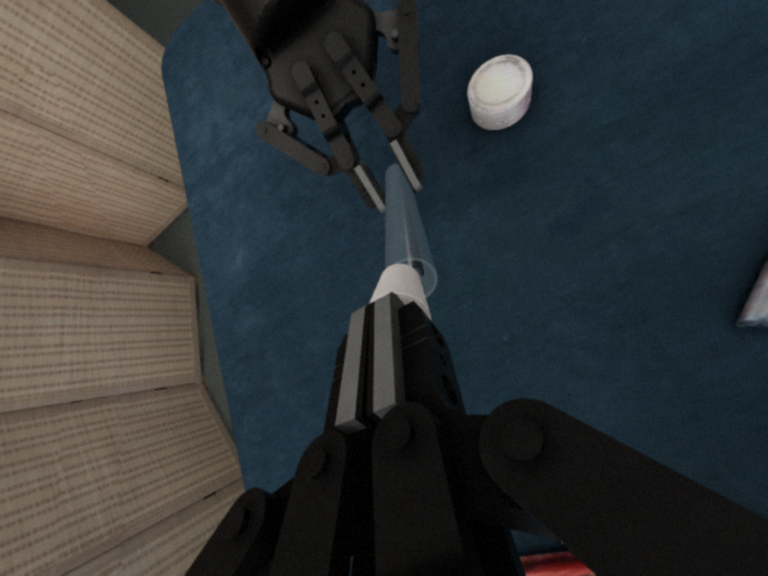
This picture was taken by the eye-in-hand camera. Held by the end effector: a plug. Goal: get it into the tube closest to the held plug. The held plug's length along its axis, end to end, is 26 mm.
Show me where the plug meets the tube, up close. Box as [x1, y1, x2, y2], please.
[340, 190, 470, 320]
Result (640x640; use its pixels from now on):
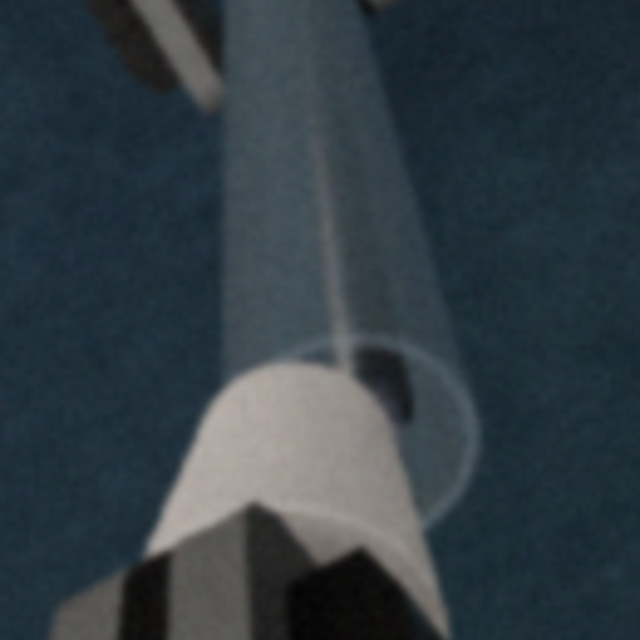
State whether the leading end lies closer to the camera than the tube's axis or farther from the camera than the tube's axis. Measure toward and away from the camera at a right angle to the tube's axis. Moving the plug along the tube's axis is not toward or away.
Closer
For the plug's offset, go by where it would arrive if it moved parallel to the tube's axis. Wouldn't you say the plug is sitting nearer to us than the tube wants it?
Yes
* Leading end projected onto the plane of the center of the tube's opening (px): [294, 418]
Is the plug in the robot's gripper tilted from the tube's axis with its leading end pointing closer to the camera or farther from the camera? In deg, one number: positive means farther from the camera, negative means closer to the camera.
1
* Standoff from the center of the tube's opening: 4.1 mm
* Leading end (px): [296, 444]
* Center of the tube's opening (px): [351, 450]
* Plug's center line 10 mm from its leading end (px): [292, 513]
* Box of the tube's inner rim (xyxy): [238, 348, 465, 545]
